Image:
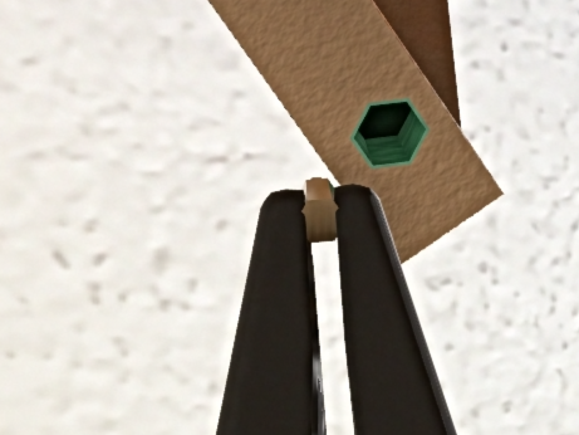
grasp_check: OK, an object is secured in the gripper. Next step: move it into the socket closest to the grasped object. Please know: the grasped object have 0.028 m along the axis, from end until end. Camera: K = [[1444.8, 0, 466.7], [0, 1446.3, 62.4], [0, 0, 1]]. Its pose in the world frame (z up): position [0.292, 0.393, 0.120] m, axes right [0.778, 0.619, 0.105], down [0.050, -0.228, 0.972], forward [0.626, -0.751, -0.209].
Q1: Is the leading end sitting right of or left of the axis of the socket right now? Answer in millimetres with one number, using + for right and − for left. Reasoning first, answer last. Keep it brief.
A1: Leading end at (316, 184), socket at (389, 133)
Gap along the axis ≈ 11.6 mm
Pushed straight in, it lands at (313, 159)
Its miss has a component of 77.1 px left
Scale that way ≈ 9.11 px/mm
Offset = 77.1 / 9.11 = 8.5 mm
=> -8.5
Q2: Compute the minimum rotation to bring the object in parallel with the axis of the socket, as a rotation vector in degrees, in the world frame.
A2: [6, 4, -1]
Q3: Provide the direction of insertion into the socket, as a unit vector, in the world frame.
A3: [0.50, -0.78, -0.37]
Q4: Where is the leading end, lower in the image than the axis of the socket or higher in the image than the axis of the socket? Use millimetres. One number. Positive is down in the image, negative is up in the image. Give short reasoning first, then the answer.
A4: Leading end at (316, 184), socket at (389, 133)
Gap along the axis ≈ 11.6 mm
Pushed straight in, it lands at (313, 159)
Its miss has a component of 23.9 px down in the image
Scale that way ≈ 8.91 px/mm
Offset = 23.9 / 8.91 = 2.7 mm
=> 2.7
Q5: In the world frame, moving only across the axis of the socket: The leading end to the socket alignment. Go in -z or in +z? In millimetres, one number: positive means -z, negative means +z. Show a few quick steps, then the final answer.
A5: Move right ≈ 8.5 mm, along [0.85, 0.52, 0.06]
Move down in the image ≈ -2.7 mm, along [0.15, -0.34, 0.93]
z: 8.5 × 0.06 + -2.7 × 0.93 = -2.0 mm
=> 2.0
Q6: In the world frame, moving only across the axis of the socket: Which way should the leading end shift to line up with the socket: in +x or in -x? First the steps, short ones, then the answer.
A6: Move right ≈ 8.5 mm, along [0.85, 0.52, 0.06]
Move down in the image ≈ -2.7 mm, along [0.15, -0.34, 0.93]
x: 8.5 × 0.85 + -2.7 × 0.15 = 6.8 mm
=> +x
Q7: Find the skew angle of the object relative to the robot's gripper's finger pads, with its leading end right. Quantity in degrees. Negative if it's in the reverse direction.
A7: -1
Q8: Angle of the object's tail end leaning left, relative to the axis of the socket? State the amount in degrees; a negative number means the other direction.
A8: 1
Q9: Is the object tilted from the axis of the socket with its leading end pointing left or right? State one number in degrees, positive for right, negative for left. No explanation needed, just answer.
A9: 1
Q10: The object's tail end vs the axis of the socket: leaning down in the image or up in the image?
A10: up
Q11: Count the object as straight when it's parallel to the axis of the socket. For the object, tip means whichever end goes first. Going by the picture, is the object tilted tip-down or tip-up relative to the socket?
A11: tip-down
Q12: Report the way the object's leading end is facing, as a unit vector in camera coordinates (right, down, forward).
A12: [-0.12, -0.02, 0.99]
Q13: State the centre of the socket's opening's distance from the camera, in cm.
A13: 16.0 cm
